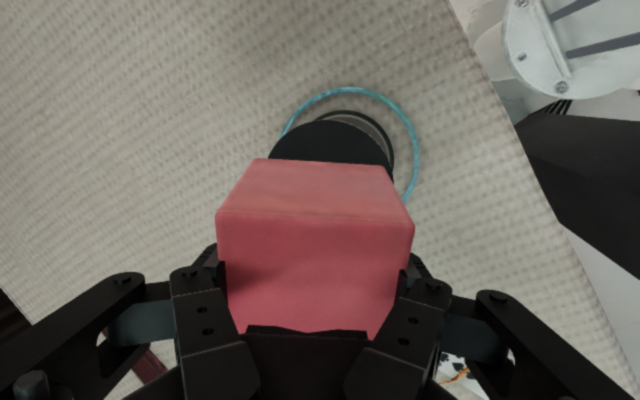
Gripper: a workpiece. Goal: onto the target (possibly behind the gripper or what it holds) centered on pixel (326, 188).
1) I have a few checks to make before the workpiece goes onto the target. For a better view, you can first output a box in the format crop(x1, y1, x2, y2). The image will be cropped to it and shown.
crop(170, 60, 460, 350)
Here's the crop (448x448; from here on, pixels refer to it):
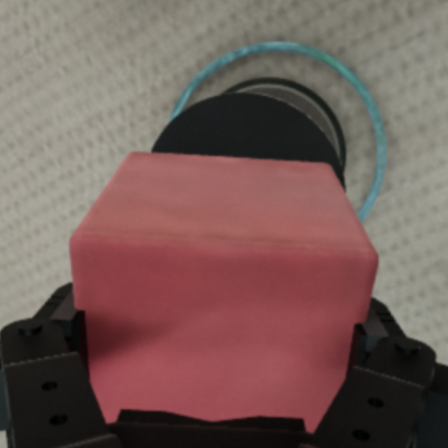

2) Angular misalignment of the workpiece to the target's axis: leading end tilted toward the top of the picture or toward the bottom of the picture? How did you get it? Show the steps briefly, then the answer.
Leading end at (221, 246)
50 mm back along its center line: (216, 326)
If it were straight, that would be at (185, 308)
The difference has a component of 17.4 px toward the bottom of the picture
At about 3.27 px/mm, that's 17.4 / 3.27 = 5.3 mm
Its tail end leans asin(5.3 / 50) = 6° that way, so its leading end points toward the top of the picture
Answer: up

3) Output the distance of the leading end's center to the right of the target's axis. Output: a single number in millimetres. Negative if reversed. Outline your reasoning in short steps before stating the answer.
Leading end at (221, 246), target at (241, 197)
Gap along the axis ≈ 29.1 mm
Pushed straight on, it lands at (235, 222)
Its miss has a component of 5.1 px left
Scale that way ≈ 2.38 px/mm
Offset = 5.1 / 2.38 = 2.1 mm
Answer: -2.1

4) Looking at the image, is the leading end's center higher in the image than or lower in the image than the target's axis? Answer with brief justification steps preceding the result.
Leading end at (221, 246), target at (241, 197)
Gap along the axis ≈ 29.1 mm
Pushed straight on, it lands at (235, 222)
Its miss has a component of 25.1 px toward the bottom of the picture
Scale that way ≈ 2.32 px/mm
Offset = 25.1 / 2.32 = 10.8 mm
Answer: lower

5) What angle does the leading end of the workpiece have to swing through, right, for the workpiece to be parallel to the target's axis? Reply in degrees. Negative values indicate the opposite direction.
10
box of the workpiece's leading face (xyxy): [126, 144, 332, 334]
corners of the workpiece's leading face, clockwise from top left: (128, 144), (332, 163), (302, 334), (126, 319)
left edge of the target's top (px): (142, 193)
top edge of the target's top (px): (241, 91)
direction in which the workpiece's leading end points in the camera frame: [0.01, -0.39, 0.92]
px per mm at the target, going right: 2.4
